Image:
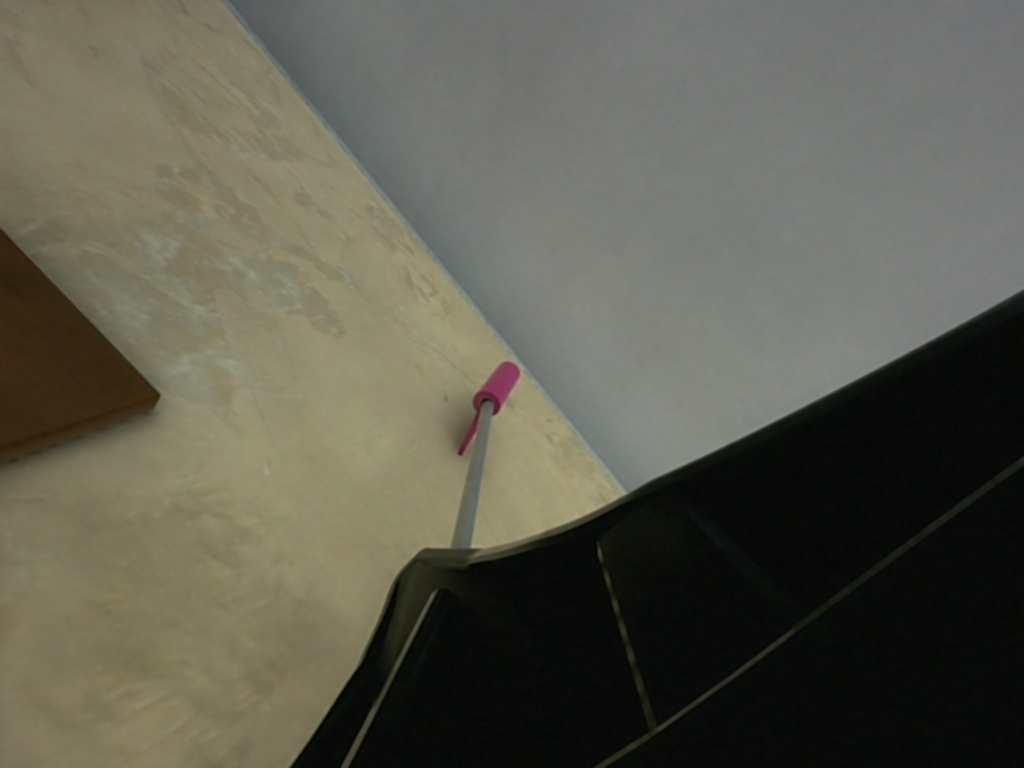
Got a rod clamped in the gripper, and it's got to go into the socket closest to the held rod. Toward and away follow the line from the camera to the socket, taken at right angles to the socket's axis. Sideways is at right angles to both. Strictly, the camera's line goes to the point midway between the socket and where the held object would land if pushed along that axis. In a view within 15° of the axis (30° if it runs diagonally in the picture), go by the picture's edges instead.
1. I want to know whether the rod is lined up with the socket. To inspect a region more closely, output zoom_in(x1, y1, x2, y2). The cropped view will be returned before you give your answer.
zoom_in(430, 360, 530, 460)
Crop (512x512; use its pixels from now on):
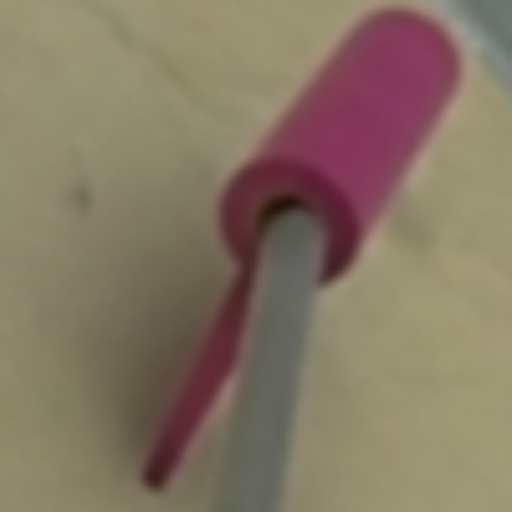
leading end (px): (300, 215)
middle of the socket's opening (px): (287, 226)
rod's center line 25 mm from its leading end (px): (280, 318)
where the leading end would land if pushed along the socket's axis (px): (306, 206)

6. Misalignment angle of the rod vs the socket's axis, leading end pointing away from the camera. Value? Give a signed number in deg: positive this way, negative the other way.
8

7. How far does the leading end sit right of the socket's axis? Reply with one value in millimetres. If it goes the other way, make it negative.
0.4

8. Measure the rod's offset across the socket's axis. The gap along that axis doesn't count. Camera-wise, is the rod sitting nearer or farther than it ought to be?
nearer
